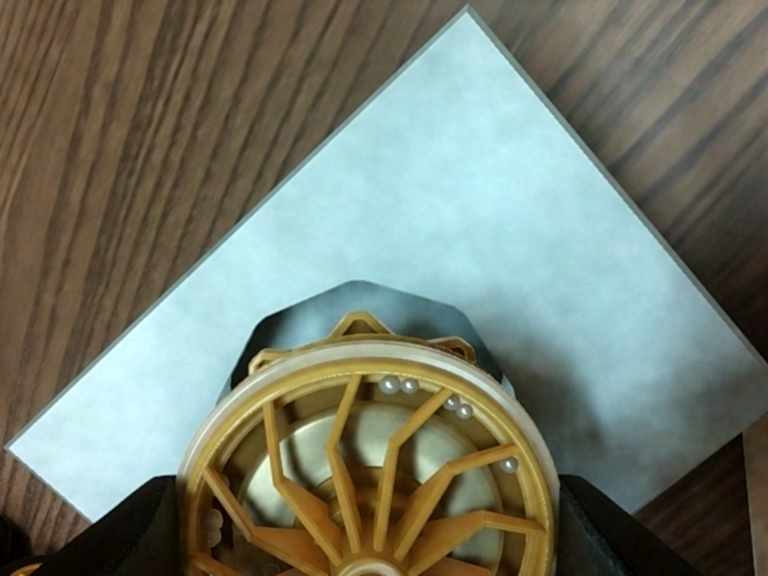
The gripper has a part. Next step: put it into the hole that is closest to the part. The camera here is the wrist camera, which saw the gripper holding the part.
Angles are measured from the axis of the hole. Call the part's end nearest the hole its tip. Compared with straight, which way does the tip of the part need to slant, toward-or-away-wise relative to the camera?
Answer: Toward the camera
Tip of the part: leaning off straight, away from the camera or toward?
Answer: Away
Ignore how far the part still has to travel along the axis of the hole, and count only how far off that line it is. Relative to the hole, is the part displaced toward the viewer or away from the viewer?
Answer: Away from the viewer
